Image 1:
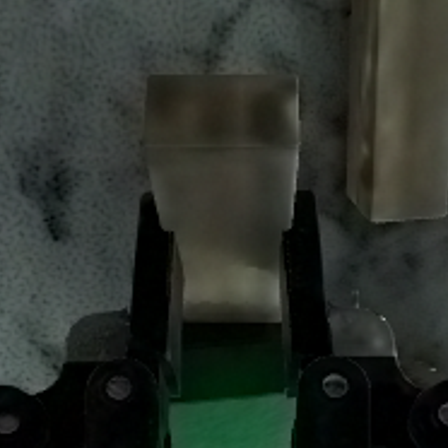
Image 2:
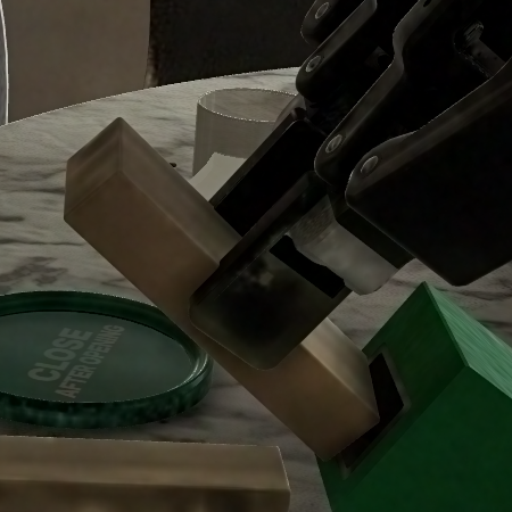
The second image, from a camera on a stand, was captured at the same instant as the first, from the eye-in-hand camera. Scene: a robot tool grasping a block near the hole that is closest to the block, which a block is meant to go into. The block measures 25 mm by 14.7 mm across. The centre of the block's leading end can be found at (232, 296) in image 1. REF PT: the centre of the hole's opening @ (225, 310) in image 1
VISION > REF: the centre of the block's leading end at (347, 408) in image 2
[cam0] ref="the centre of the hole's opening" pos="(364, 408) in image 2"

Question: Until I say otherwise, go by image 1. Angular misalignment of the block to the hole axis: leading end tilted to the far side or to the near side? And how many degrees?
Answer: far side, 9°

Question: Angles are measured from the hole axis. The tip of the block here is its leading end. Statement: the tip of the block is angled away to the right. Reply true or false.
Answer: true

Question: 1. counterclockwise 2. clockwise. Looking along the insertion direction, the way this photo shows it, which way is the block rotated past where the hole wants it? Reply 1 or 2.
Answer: 2

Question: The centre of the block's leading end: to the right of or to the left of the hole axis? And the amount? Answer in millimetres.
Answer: right, 2 mm

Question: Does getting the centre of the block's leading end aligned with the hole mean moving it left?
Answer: yes

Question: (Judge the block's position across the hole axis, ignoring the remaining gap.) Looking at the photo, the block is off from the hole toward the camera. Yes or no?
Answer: No

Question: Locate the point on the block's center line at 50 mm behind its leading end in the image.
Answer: (226, 192)

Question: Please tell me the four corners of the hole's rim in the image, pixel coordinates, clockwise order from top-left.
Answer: (167, 285), (273, 277), (284, 335), (173, 345)

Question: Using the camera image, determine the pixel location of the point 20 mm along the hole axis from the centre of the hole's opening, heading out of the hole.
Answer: (228, 265)

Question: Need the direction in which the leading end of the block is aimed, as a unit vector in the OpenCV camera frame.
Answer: [0.02, 0.38, 0.93]

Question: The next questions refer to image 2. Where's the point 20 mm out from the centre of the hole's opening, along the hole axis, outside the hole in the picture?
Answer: (289, 353)

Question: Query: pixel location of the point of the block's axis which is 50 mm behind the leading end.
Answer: (182, 252)

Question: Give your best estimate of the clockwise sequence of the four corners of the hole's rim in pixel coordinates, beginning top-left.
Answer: (381, 351), (404, 406), (346, 469), (327, 411)

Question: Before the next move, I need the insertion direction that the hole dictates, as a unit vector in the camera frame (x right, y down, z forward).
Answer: [0.77, 0.57, 0.30]

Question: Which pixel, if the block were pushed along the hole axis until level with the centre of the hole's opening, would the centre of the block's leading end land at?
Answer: (354, 414)

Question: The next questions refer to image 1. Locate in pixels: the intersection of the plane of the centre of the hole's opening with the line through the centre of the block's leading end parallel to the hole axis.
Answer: (232, 300)

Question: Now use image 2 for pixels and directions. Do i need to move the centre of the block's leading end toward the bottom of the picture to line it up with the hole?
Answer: no

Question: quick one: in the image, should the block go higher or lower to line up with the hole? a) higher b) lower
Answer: a

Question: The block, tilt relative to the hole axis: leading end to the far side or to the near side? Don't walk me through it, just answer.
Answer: far side
